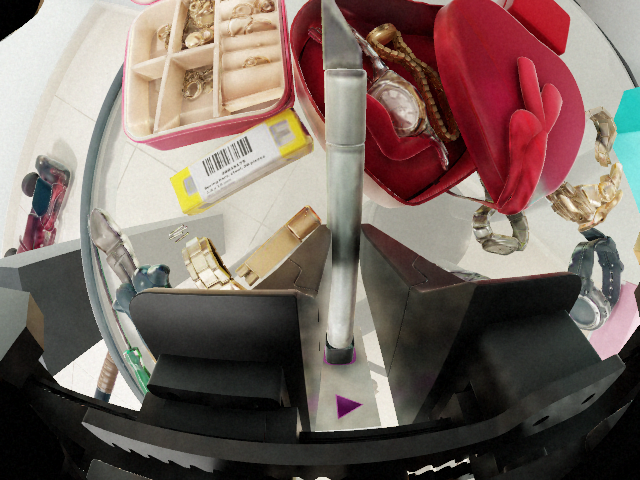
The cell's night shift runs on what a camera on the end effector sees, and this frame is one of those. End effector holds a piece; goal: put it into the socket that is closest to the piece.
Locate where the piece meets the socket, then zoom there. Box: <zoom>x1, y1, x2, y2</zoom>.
<zoom>260, 280, 390, 410</zoom>
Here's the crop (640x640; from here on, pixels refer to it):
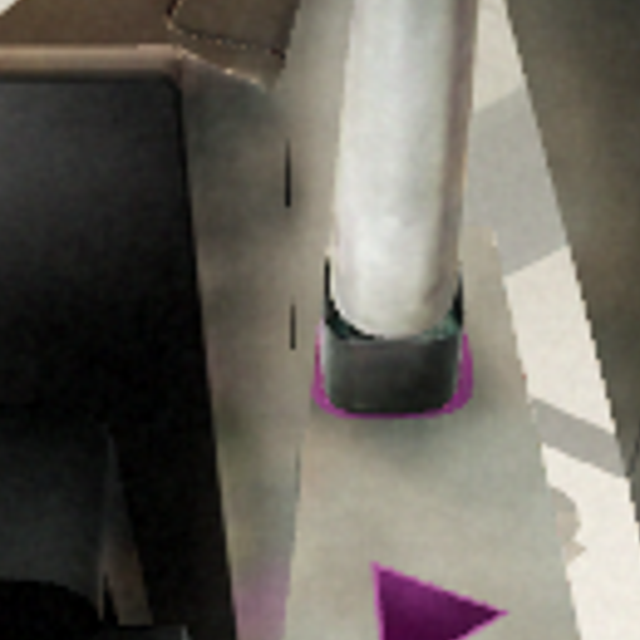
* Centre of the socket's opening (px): (390, 361)
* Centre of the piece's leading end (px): (389, 369)
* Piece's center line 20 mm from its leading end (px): (394, 254)
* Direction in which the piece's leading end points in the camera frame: [0.02, 0.85, 0.53]
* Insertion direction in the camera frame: [0.01, 0.90, 0.43]
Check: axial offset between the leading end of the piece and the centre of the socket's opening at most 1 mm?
Yes
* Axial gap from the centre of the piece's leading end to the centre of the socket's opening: 1 mm
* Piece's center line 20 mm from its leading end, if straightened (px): (395, 239)
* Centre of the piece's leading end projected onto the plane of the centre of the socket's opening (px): (389, 374)
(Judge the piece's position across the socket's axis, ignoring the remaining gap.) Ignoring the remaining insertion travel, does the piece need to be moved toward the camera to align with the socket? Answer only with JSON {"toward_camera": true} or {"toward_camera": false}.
{"toward_camera": false}
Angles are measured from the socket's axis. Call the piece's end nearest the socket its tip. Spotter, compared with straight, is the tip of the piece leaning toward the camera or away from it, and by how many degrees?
Away from the camera, 6°
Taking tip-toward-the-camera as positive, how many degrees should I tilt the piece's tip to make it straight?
6 degrees
